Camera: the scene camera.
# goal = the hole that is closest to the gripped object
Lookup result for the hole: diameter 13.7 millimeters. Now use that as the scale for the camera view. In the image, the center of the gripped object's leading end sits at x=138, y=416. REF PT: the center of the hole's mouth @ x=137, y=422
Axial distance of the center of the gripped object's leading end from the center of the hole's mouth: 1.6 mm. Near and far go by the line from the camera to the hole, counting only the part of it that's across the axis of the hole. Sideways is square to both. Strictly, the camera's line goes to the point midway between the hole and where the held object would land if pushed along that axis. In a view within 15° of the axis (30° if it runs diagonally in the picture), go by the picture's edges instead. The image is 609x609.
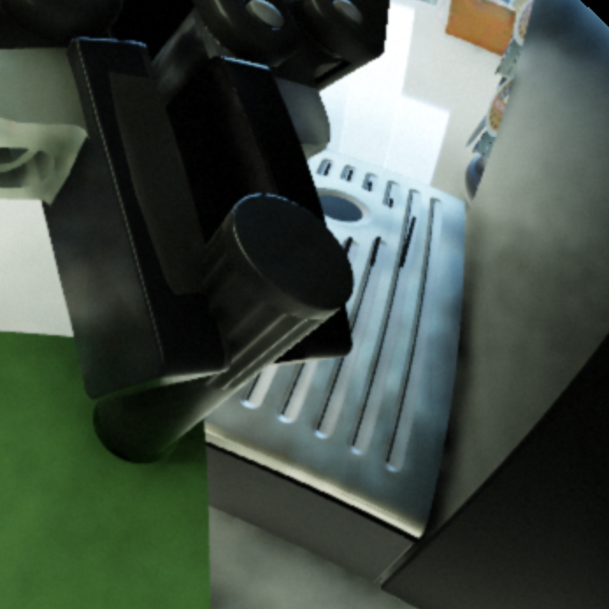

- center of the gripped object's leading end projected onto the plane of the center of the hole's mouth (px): x=136, y=420
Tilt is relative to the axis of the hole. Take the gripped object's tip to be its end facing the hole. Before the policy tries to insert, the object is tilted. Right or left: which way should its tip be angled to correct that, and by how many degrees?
Right, 7 degrees
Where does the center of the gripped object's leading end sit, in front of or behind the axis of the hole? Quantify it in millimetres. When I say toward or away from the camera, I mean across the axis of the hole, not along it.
0 mm
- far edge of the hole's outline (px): x=154, y=389
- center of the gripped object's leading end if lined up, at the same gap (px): x=140, y=417
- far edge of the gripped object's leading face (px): x=155, y=385
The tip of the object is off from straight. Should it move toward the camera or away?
toward
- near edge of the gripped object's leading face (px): x=120, y=449
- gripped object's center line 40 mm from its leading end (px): x=285, y=259
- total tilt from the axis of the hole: 7 degrees
